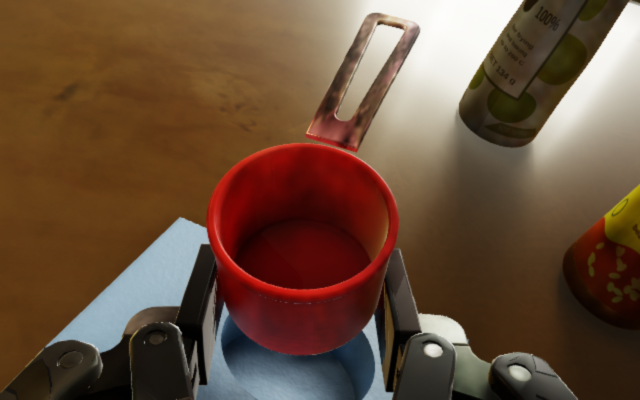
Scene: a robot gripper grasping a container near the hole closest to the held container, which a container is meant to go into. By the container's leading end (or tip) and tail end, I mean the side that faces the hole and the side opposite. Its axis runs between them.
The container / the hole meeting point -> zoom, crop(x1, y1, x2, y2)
crop(40, 10, 430, 400)
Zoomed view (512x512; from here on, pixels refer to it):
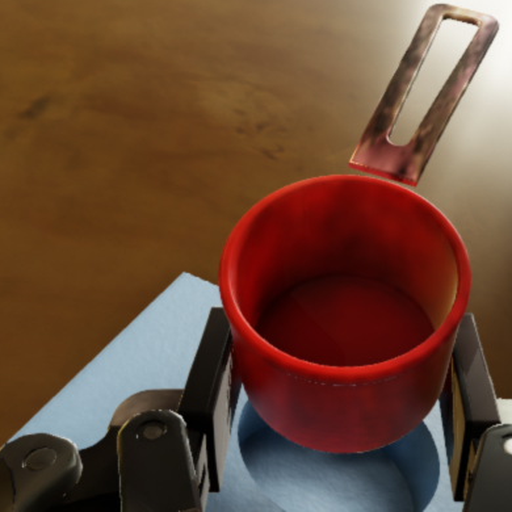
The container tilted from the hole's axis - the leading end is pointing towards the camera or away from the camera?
away
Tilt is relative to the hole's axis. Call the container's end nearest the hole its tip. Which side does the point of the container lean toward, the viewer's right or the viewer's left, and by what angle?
The viewer's right, 9°
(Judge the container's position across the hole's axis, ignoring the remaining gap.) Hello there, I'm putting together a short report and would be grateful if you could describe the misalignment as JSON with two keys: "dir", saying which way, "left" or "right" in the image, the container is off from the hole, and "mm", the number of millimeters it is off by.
{"dir": "left", "mm": 7.1}
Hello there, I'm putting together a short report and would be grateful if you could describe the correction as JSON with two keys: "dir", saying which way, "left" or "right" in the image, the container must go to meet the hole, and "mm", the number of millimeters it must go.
{"dir": "right", "mm": 7.1}
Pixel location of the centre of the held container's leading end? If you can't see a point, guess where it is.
(343, 355)
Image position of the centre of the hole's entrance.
(341, 441)
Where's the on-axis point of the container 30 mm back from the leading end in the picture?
(345, 282)
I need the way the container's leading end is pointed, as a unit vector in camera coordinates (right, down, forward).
[-0.04, 0.61, 0.79]
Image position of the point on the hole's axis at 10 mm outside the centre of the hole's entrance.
(351, 415)
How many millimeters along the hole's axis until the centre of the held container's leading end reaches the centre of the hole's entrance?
28.5 mm
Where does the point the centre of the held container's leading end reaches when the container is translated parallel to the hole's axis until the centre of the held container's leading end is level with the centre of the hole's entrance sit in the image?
(314, 435)
